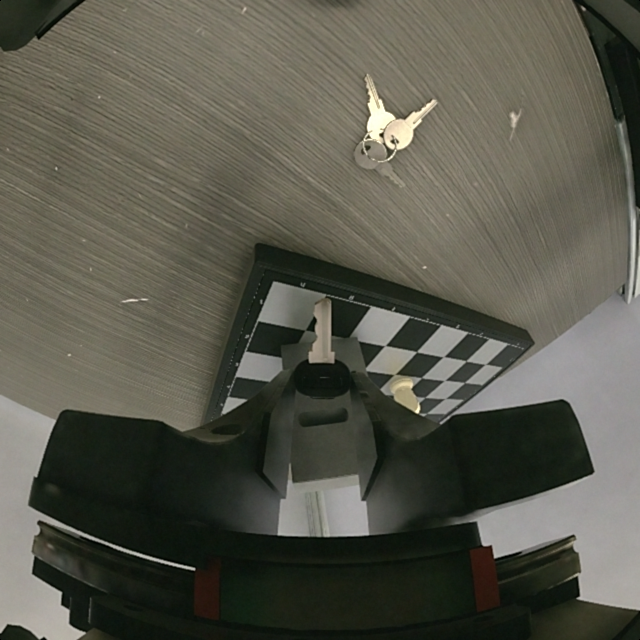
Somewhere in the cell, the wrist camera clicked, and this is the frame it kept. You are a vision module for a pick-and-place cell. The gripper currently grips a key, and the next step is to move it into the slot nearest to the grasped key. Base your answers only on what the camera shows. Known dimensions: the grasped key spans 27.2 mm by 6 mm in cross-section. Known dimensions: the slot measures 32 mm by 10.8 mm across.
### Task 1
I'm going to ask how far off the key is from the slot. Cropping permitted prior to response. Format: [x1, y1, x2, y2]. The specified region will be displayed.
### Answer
[200, 270, 440, 510]
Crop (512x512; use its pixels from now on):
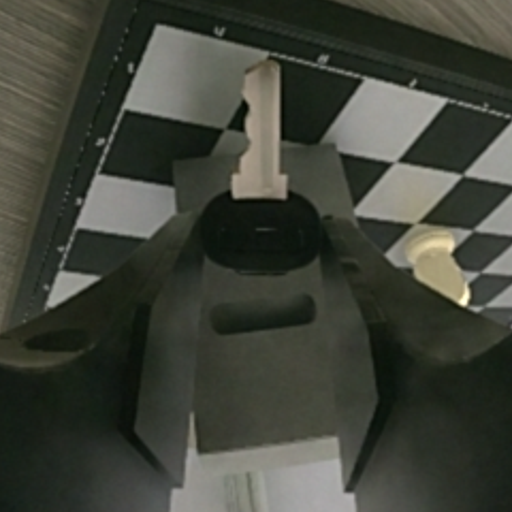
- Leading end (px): (261, 267)
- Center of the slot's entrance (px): (263, 314)
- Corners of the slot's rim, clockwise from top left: (208, 304), (313, 291), (319, 322), (211, 336)
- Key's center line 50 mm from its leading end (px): (258, 121)
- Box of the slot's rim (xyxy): [208, 291, 319, 336]
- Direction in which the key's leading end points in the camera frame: [0.02, 0.71, 0.71]
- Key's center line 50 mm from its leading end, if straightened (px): (258, 127)
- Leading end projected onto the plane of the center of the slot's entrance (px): (262, 338)
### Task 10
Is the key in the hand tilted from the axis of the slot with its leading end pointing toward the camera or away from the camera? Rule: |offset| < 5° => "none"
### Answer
none
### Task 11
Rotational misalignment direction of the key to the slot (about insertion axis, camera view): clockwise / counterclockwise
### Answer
clockwise
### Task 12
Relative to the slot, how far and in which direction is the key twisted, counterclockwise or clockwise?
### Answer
It's twisted 10° clockwise.
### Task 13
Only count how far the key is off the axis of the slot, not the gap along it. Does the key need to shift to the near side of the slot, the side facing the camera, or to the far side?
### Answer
far
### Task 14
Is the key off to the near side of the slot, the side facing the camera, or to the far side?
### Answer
near
